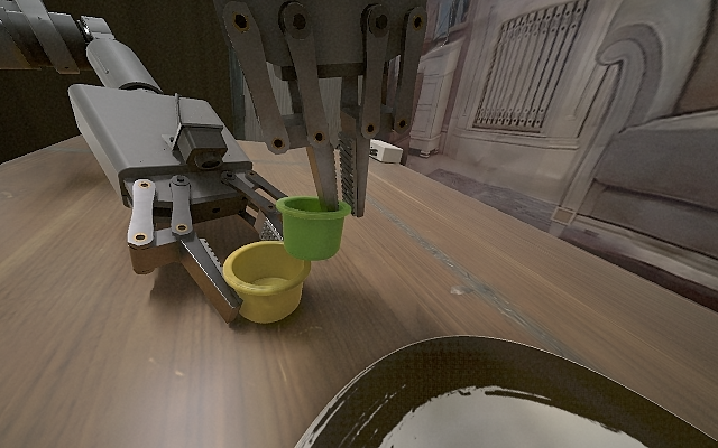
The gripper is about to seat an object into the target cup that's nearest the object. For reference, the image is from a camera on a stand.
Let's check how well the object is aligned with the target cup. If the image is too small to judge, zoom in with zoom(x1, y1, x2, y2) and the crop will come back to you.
zoom(210, 120, 440, 350)
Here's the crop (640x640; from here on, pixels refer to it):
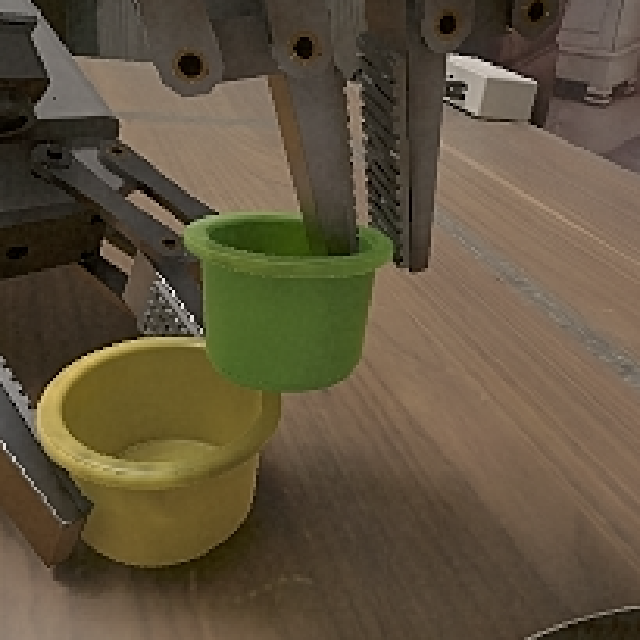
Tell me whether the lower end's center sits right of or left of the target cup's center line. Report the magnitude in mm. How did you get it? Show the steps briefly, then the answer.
Lower end at (285, 361), target cup at (167, 394)
Gap along the axis ≈ 4.6 mm
Pushed straight in, it lands at (283, 375)
Its miss has a component of 115.7 px right
Scale that way ≈ 4.11 px/mm
Offset = 115.7 / 4.11 = 28.2 mm
Answer: right, 28.2 mm
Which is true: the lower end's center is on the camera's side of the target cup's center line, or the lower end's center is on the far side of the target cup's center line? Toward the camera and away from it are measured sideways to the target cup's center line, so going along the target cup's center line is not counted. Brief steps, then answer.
Lower end at (285, 361), target cup at (167, 394)
Gap along the axis ≈ 4.6 mm
Pushed straight in, it lands at (283, 375)
Its miss has a component of 20.3 px away from the camera
Scale that way ≈ 2.37 px/mm
Offset = 20.3 / 2.37 = 8.6 mm
Answer: far side
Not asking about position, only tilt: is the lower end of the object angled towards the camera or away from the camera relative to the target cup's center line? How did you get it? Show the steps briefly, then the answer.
If it were straight, the object would be seen about 56° from end-on
It's seen about 65° from end-on
Its rear end leans 65 - 56 = 9° away from the camera, so its lower end points towards the camera
Answer: towards
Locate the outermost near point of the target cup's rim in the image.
(154, 461)
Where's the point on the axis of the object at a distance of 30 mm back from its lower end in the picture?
(291, 250)
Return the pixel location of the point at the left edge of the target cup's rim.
(62, 394)
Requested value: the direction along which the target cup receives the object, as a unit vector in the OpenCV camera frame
[-0.17, 0.88, 0.44]
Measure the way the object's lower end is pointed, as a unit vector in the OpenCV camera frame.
[-0.11, 0.95, 0.30]
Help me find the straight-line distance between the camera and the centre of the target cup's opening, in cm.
16.8 cm
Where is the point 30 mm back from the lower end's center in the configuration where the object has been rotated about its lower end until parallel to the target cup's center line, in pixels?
(295, 257)
